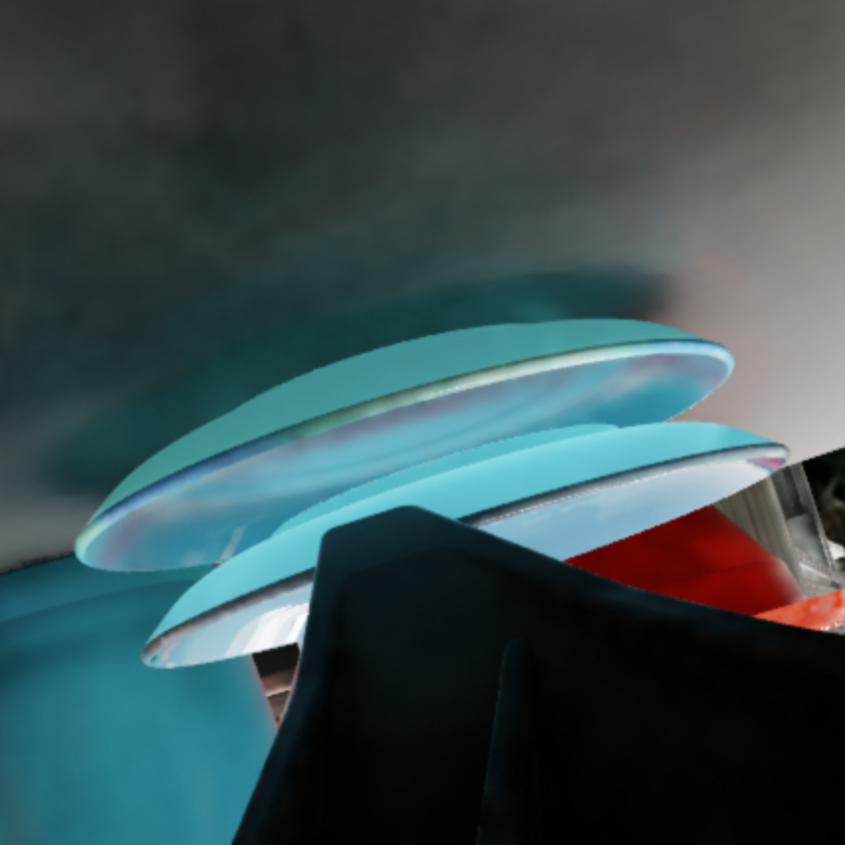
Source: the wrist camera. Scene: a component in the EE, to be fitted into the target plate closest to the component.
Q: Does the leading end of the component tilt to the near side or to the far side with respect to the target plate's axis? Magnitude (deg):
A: 0 degrees
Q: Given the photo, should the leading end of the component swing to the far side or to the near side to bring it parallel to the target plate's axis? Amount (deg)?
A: 0 degrees
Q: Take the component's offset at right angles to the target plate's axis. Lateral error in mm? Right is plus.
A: 4.2 mm
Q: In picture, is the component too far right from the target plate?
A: Yes
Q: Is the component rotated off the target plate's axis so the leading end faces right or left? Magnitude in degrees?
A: 1 degree left
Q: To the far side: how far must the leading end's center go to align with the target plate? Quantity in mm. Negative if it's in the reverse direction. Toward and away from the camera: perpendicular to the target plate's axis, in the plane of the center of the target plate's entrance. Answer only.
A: -4.7
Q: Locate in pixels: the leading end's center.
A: (447, 485)
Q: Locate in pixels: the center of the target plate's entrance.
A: (413, 469)
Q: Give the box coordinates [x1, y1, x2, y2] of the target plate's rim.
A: [92, 354, 715, 567]
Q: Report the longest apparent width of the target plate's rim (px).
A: 650
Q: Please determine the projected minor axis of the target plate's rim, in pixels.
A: 107
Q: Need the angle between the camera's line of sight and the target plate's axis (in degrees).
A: 81
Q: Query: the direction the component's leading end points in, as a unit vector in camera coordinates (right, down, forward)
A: [-0.30, -0.94, 0.18]
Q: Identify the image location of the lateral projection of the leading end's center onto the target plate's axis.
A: (418, 488)
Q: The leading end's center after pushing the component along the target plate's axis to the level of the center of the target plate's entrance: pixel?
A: (441, 466)
